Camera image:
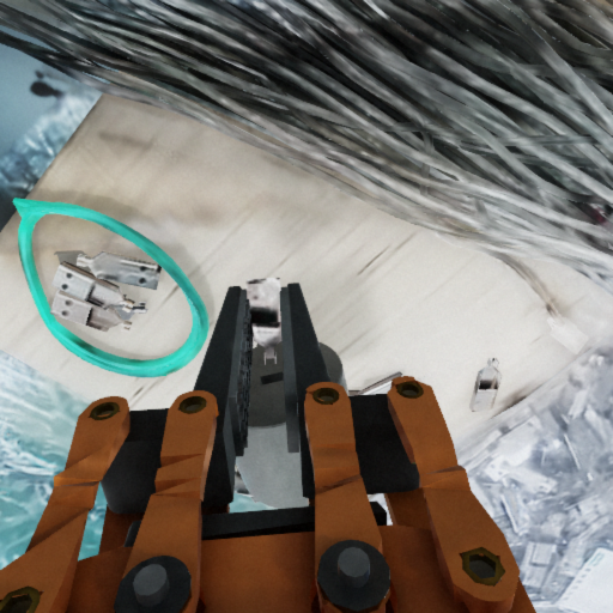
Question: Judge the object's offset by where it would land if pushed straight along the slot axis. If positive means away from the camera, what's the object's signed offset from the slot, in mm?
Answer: -2.0 mm

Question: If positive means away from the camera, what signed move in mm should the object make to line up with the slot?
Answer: +2.0 mm

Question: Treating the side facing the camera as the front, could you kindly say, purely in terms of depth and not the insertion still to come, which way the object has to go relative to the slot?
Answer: Toward the back

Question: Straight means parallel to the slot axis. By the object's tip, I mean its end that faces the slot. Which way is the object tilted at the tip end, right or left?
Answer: Left

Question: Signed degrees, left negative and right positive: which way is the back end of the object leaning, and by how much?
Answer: +10°
